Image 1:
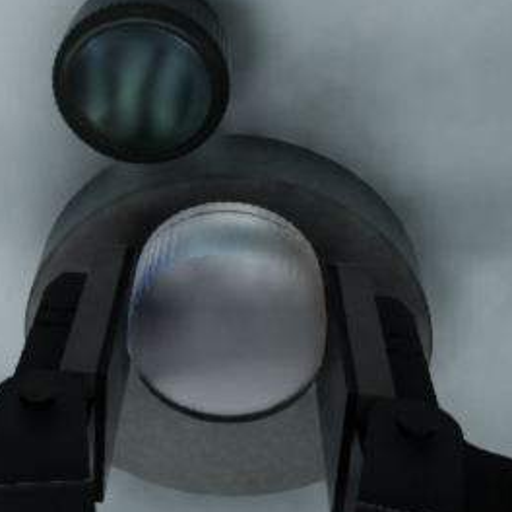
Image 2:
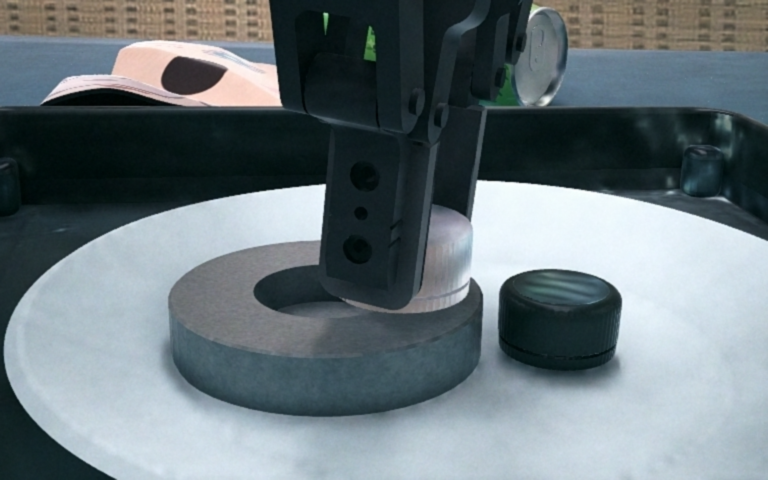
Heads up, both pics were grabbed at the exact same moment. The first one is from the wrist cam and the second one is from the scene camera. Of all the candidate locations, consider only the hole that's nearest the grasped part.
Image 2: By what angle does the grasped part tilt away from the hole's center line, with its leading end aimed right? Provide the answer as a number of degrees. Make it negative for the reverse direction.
0
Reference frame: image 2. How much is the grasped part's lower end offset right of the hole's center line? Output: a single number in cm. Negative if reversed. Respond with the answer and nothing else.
1.78
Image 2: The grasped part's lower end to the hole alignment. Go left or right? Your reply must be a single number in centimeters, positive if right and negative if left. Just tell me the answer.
-1.78
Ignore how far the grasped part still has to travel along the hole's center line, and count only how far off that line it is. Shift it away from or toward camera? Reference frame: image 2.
Away
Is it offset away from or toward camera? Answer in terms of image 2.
Toward
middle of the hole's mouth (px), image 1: (226, 351)
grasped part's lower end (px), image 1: (228, 278)
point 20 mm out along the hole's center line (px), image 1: (223, 431)
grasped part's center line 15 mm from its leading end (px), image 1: (225, 335)
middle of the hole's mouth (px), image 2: (326, 289)
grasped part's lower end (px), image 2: (400, 288)
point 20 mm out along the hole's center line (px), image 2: (326, 211)
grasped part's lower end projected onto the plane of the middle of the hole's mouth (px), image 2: (400, 299)
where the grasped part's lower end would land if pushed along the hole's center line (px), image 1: (228, 268)
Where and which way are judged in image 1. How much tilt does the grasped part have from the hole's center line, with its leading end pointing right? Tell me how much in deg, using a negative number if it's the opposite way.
0
